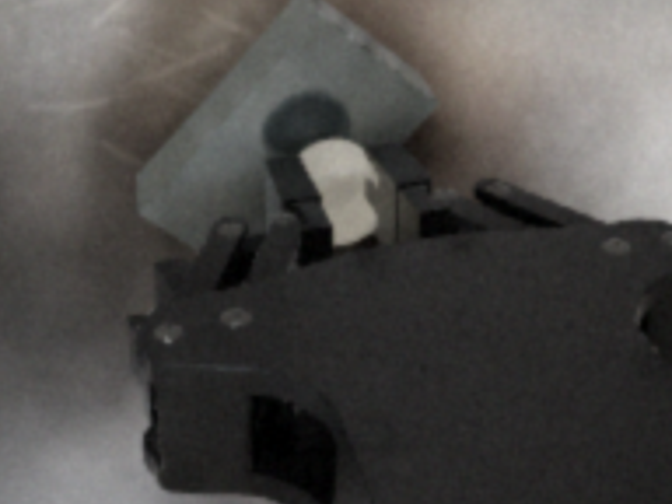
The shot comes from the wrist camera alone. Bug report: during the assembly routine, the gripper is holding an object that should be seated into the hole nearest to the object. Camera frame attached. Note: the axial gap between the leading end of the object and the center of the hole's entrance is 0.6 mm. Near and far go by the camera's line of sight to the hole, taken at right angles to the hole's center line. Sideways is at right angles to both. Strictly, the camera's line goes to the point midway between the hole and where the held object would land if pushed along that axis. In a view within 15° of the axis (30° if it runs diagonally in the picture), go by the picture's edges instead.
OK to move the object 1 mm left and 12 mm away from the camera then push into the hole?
No. That move goes the wrong way. Tilt the object's tail end 3° left, pivoting on its leading end. Shift the object 1 mm left and 12 mm towards the camera. Then push it straight in.
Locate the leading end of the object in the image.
(328, 175)
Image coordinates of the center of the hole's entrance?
(307, 132)
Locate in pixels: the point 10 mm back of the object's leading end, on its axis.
(339, 197)
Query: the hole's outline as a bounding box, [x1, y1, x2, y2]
[261, 91, 351, 172]
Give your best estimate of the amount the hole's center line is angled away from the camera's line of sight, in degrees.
29°
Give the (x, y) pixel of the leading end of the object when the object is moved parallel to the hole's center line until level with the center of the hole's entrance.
(327, 174)
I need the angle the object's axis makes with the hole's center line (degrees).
3°
